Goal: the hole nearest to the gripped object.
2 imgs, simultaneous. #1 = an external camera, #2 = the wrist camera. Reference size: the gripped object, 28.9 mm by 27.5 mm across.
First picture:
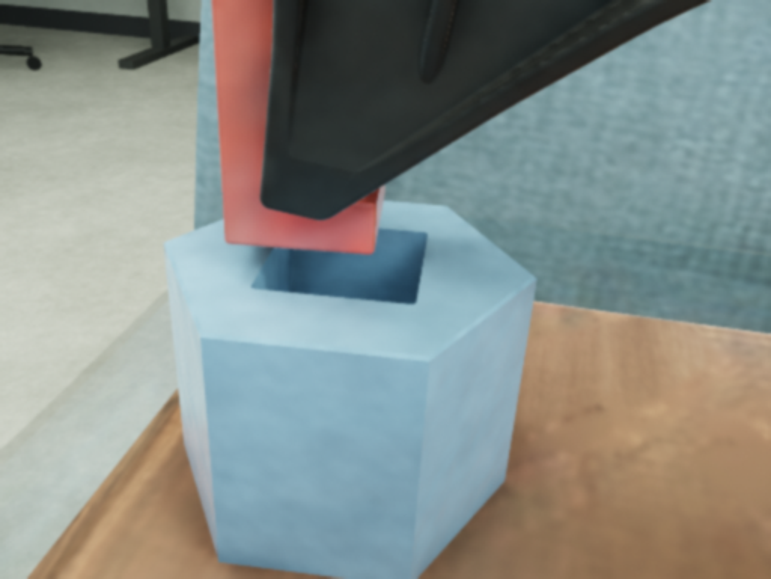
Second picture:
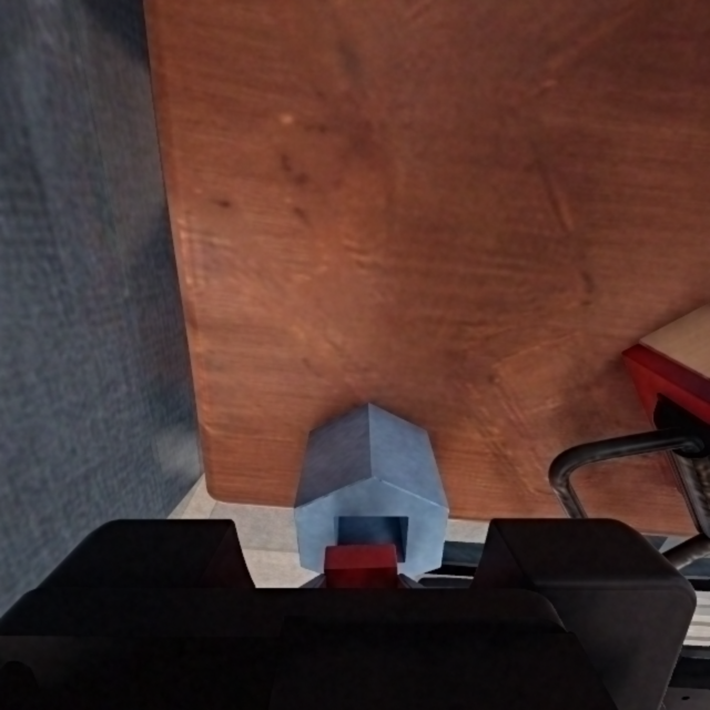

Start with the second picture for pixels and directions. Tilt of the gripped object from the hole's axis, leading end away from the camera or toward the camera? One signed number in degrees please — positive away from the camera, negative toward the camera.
0

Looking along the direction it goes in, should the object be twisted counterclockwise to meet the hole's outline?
No.

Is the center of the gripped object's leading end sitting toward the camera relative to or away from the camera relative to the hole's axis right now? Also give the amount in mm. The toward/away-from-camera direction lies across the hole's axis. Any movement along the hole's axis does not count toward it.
7.9 mm away

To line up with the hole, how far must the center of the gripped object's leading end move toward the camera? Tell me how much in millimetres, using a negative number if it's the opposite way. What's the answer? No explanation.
7.9
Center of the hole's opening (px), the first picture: [346, 258]
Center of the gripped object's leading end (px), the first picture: [310, 219]
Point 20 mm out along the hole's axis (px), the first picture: [348, 160]
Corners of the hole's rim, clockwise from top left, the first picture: [289, 220], [428, 232], [415, 304], [249, 288]
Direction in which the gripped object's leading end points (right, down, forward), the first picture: [-0.05, 0.88, 0.48]
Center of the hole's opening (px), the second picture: [370, 540]
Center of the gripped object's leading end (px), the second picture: [361, 565]
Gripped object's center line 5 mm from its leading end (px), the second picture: [362, 577]
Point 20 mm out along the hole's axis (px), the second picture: [372, 588]
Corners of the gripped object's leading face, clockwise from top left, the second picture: [325, 545], [395, 542], [395, 584], [331, 586]
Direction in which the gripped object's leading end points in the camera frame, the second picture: [0.01, -0.42, 0.91]
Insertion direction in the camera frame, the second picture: [0.01, -0.43, 0.90]
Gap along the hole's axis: 5.8 mm
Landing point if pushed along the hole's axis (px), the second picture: [361, 552]
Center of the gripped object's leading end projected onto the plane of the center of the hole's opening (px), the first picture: [310, 246]
